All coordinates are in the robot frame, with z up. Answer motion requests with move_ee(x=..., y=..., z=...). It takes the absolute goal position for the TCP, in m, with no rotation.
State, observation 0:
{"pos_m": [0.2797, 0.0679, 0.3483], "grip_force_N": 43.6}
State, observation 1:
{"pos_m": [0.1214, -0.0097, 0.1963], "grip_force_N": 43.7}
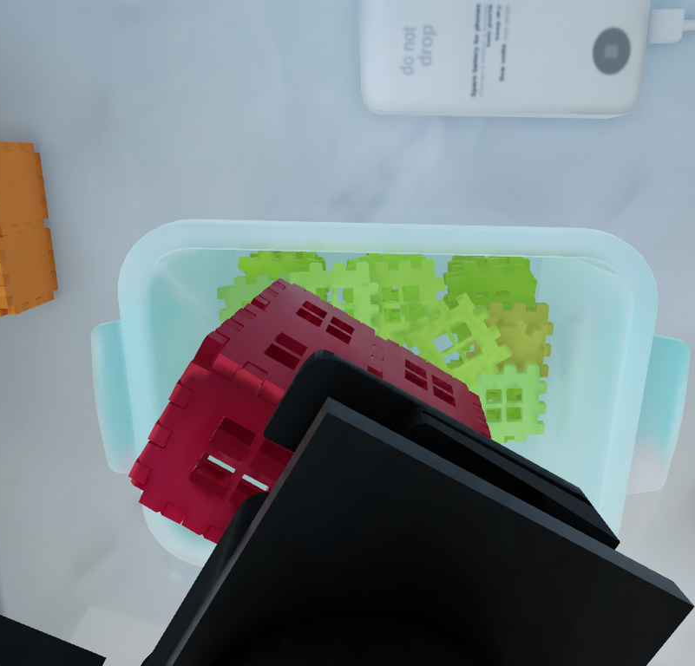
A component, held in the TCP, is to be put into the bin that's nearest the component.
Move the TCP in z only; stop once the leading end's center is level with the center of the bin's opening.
move_ee(x=0.1214, y=-0.0097, z=0.1920)

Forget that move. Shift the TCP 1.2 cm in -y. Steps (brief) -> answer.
Now at [0.1214, -0.0097, 0.1963]
Move by [0.0000, -0.0120, 0.0000]
x: 0.1214 + 0.0000 = 0.1214
y: -0.0097 - 0.0120 = -0.0217
z: 0.1963 + 0.0000 = 0.1963
Answer: move_ee(x=0.1214, y=-0.0217, z=0.1963)
